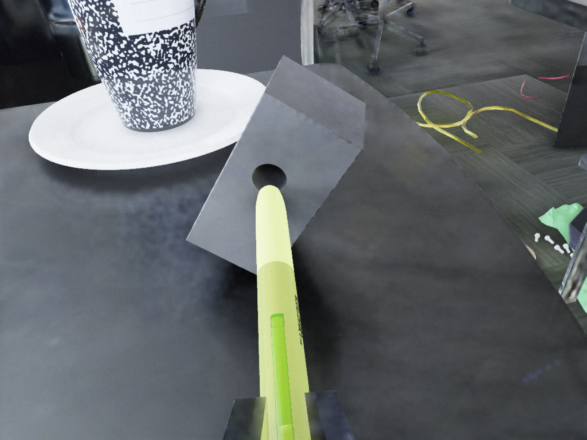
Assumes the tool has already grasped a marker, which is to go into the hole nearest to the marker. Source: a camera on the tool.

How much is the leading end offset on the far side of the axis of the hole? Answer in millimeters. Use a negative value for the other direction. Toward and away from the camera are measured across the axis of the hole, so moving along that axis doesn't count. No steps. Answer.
5.2
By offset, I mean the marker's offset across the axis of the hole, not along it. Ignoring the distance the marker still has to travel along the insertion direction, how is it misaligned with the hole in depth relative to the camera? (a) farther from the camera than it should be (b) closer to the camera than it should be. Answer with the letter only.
a
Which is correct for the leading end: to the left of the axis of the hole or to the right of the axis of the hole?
right
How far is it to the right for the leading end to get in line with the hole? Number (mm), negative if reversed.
-1.9
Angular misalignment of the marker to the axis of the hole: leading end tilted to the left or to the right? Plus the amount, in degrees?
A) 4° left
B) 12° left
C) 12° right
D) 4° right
B
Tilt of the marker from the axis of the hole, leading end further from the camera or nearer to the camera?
further
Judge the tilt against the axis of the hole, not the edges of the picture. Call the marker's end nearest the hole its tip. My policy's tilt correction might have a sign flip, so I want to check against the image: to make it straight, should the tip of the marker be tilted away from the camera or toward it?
The tip should be tilted toward the camera.
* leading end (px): [269, 193]
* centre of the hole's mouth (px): [269, 179]
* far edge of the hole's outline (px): [264, 193]
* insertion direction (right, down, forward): [0.14, -0.58, 0.80]
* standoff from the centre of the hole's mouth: 2.1 mm
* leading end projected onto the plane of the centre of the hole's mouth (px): [270, 190]
